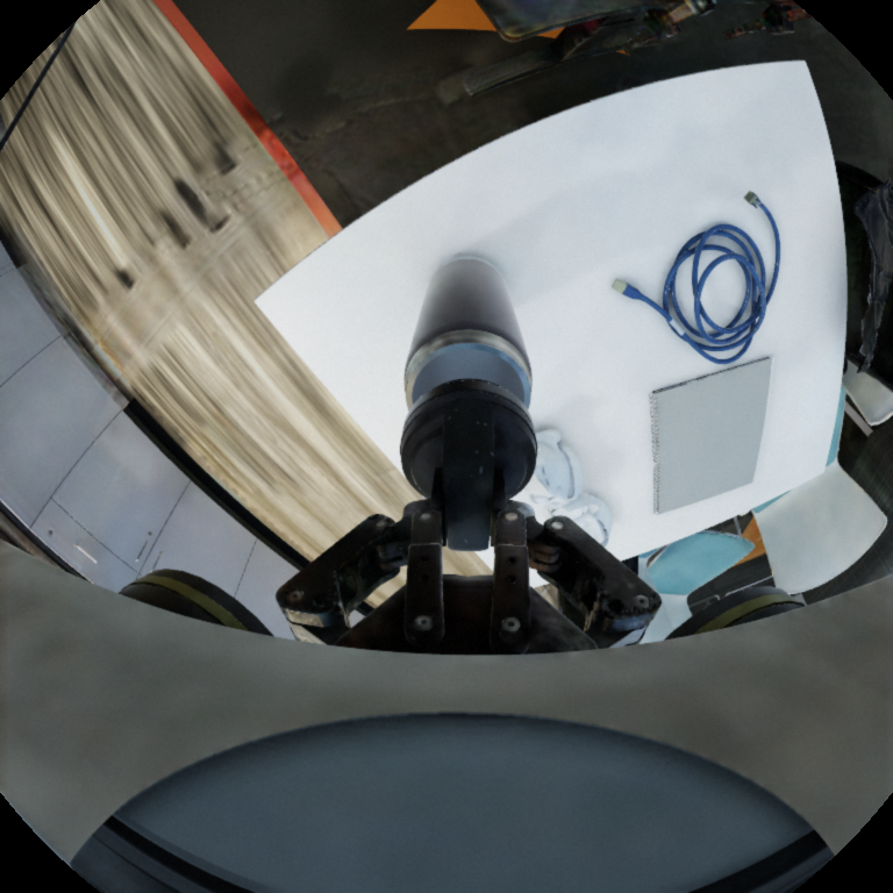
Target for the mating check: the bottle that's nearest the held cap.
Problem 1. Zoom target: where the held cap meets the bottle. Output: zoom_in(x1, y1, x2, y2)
zoom_in(300, 290, 590, 580)
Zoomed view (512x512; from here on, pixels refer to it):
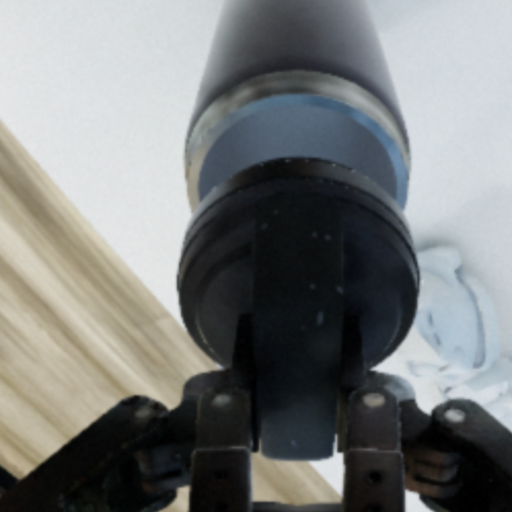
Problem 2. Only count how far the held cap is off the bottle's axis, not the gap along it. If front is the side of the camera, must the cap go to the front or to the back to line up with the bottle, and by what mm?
To the front, 10 mm.
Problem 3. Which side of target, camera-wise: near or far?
Far.
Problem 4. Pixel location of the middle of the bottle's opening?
(297, 193)
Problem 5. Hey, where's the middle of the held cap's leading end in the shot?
(298, 244)
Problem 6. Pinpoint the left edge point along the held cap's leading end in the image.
(197, 244)
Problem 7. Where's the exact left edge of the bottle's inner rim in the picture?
(197, 194)
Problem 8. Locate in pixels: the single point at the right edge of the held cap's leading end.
(399, 244)
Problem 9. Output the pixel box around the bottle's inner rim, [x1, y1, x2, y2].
[198, 104, 397, 269]
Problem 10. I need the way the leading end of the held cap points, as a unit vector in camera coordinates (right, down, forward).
[0.05, -0.65, 0.75]
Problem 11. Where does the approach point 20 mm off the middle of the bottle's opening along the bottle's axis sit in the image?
(297, 227)
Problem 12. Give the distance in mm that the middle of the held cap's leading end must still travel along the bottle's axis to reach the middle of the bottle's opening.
16 mm
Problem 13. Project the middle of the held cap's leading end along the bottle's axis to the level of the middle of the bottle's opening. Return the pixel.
(298, 216)
